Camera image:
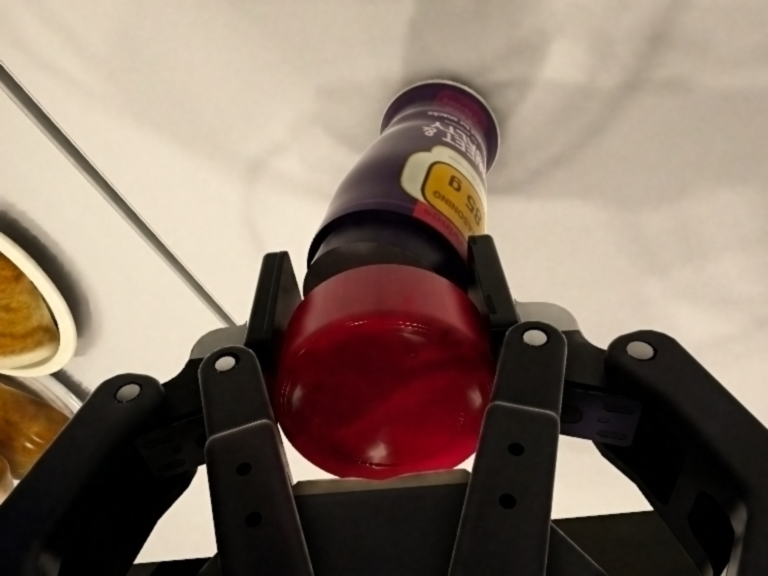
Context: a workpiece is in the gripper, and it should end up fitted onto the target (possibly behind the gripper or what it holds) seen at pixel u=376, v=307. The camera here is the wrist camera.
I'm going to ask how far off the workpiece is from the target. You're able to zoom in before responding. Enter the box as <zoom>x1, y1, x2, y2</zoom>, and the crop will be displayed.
<zoom>200, 120, 590, 510</zoom>
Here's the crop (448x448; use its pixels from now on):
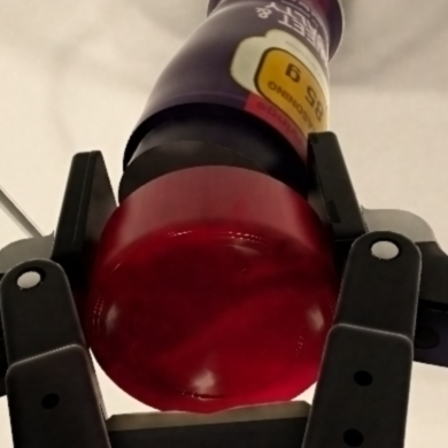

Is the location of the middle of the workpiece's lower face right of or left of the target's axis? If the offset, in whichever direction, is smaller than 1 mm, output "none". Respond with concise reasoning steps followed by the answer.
Leading end at (214, 267), target at (202, 214)
Gap along the axis ≈ 15.6 mm
Pushed straight on, it lands at (229, 220)
Its miss has a component of 26.9 px right
Scale that way ≈ 4.25 px/mm
Offset = 26.9 / 4.25 = 6.3 mm
So: right

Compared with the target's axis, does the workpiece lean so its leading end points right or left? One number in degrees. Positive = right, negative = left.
-11

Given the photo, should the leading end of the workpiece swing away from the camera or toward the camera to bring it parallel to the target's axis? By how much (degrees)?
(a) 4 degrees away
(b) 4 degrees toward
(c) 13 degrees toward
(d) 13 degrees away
c
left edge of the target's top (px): (118, 185)
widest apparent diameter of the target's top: 179 px
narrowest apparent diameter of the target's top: 130 px
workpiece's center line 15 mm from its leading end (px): (215, 313)
